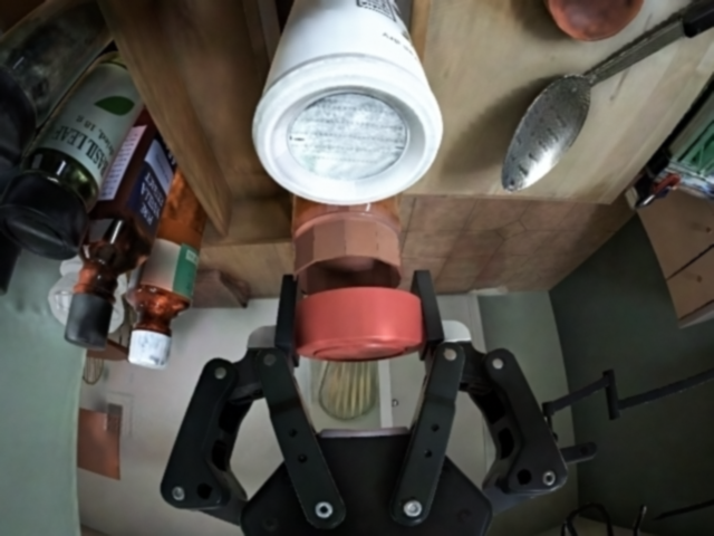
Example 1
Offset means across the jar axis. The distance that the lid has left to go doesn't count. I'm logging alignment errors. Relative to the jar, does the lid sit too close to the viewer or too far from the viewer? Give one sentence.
It sits too far from the viewer.
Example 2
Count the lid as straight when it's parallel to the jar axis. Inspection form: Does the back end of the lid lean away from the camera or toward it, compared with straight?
The back end leans 2° away from the camera.
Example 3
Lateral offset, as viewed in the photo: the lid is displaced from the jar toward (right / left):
Right
